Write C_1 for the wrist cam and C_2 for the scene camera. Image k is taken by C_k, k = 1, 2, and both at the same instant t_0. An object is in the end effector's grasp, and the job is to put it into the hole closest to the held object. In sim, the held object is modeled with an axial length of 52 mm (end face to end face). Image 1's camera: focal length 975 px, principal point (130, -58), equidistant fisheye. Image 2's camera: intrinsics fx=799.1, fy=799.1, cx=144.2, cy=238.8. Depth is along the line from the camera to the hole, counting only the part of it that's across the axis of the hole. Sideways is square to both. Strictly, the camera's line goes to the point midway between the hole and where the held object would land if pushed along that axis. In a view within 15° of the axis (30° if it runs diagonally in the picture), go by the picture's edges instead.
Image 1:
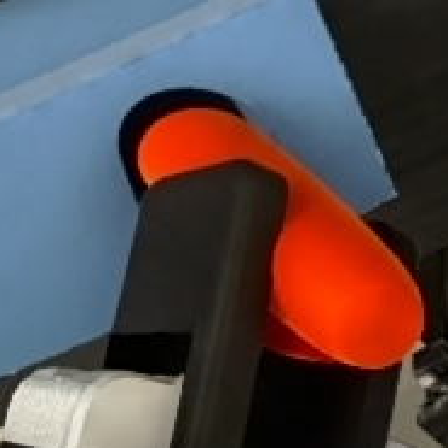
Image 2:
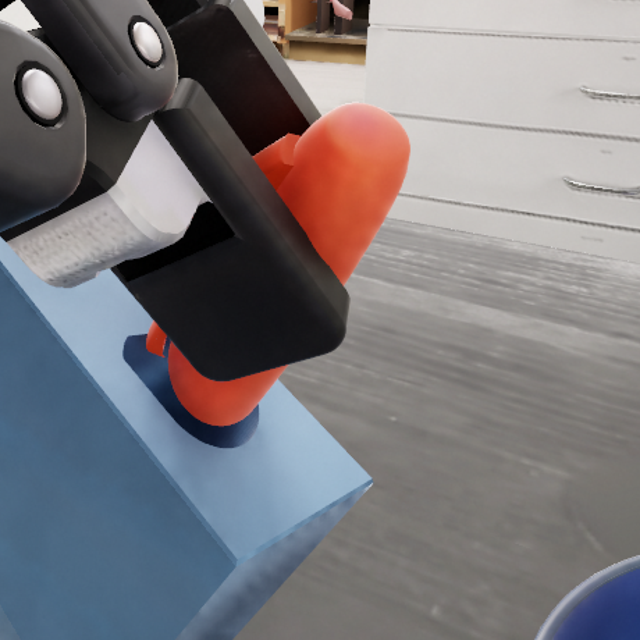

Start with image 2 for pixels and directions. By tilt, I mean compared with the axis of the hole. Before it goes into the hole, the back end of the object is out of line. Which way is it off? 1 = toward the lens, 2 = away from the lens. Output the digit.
1
